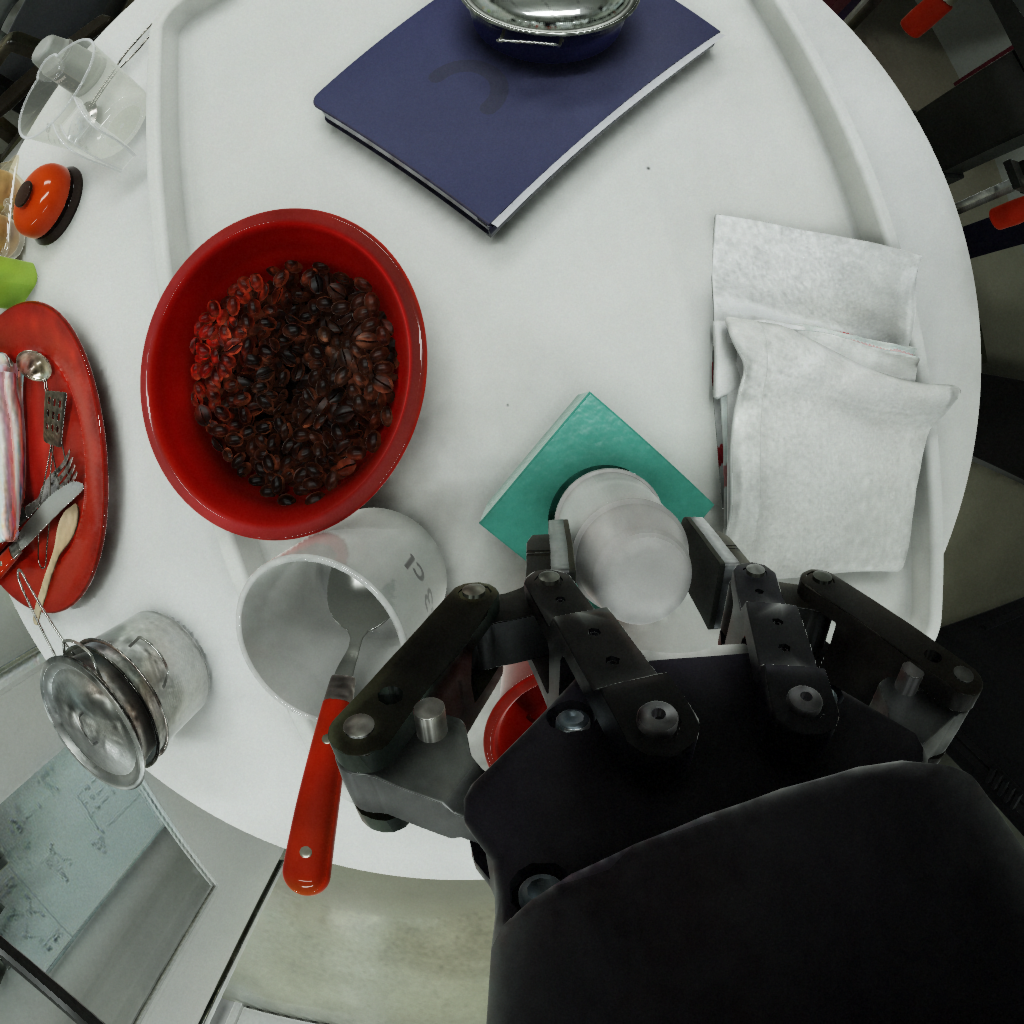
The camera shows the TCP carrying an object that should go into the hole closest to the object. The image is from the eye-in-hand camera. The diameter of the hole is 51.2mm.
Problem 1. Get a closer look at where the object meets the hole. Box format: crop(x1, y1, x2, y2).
crop(480, 370, 710, 600)
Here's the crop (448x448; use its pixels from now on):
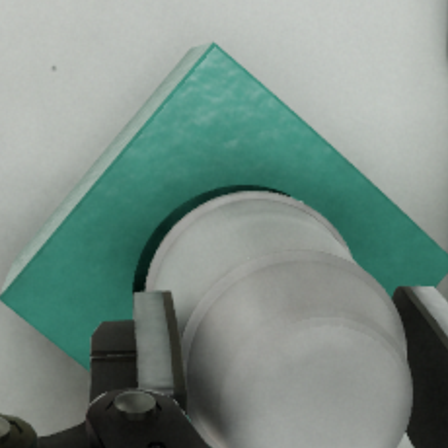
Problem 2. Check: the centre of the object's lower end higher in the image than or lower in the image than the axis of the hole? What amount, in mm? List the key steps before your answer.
Leading end at (252, 298), hole at (242, 294)
Gap along the axis ≈ 20.6 mm
Pushed straight in, it lands at (237, 278)
Its miss has a component of 16.6 px toward the top of the picture
Scale that way ≈ 4.23 px/mm
Offset = 16.6 / 4.23 = 3.9 mm
So: 3.9 mm higher
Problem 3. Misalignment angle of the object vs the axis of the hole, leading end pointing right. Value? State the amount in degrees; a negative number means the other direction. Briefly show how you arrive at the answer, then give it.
Leading end at (252, 298)
50 mm back along its center line: (295, 367)
If it were straight, that would be at (300, 367)
The difference has a component of 4.8 px left
At about 5.99 px/mm, that's 4.8 / 5.99 = 0.8 mm
Its tail end leans asin(0.8 / 50) = 1° that way, so its leading end points right
So: 1
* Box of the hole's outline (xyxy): [133, 185, 348, 398]
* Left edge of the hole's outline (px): (132, 294)
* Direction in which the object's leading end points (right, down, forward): [0.04, -0.20, 0.98]
